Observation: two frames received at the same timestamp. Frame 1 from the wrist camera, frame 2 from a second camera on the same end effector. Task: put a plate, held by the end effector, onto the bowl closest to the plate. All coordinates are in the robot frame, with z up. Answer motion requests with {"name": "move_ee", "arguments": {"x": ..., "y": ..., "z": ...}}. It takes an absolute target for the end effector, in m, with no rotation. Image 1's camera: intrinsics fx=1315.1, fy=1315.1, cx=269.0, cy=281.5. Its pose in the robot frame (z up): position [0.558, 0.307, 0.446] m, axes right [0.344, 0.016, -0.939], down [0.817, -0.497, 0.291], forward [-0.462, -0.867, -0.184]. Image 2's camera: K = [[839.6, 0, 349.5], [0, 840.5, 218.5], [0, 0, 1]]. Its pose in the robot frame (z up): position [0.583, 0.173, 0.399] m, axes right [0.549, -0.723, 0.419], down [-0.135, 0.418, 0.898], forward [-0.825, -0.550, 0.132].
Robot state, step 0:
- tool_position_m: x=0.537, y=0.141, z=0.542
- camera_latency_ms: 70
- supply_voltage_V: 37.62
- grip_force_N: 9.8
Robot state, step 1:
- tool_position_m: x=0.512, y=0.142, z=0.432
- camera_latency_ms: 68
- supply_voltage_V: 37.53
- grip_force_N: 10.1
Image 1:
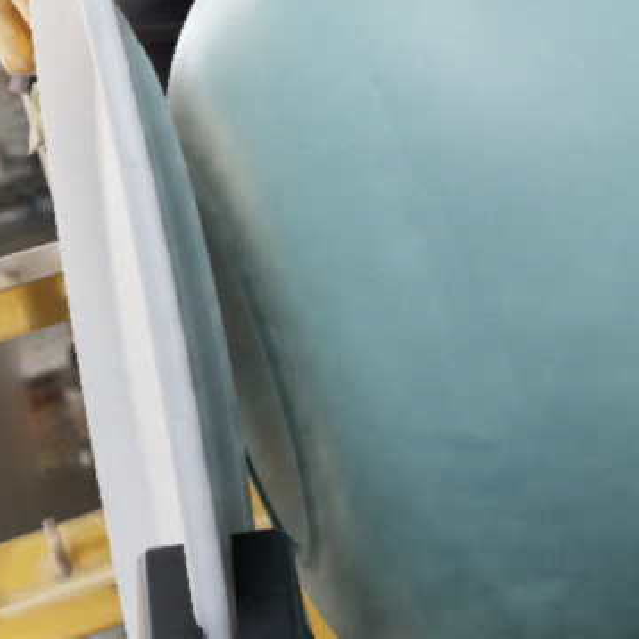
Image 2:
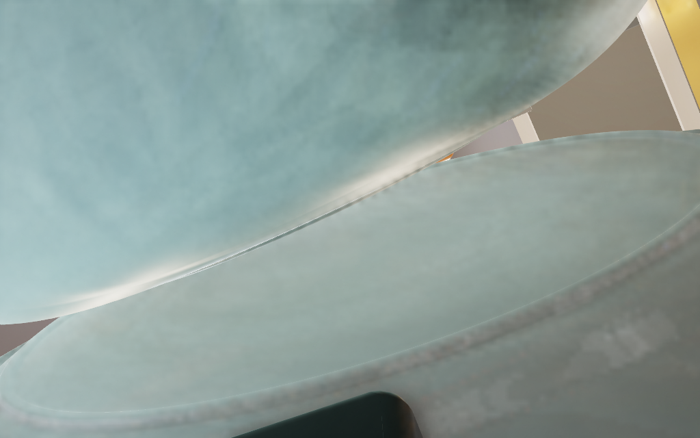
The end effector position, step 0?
x=0.537, y=0.141, z=0.542
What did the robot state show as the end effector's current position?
x=0.512, y=0.142, z=0.432
